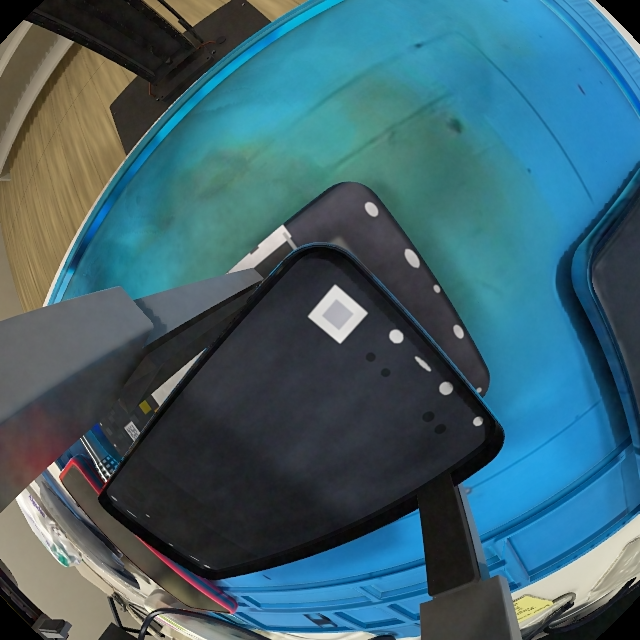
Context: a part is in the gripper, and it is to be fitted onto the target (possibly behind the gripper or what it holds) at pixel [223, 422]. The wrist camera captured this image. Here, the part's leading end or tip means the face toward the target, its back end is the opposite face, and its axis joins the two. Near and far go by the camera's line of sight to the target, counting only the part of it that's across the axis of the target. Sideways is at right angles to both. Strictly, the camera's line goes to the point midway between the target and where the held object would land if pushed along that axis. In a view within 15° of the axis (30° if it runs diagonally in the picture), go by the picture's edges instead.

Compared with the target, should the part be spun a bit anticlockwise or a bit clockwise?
clockwise

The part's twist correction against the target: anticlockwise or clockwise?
The twist correction is clockwise.

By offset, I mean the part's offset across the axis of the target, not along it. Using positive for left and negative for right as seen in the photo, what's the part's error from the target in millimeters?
-18 mm

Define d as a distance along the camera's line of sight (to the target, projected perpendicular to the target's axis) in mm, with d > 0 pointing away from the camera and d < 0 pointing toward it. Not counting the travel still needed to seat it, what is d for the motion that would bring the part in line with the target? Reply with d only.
-16

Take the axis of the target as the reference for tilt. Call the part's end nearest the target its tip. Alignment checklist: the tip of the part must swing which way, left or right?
right
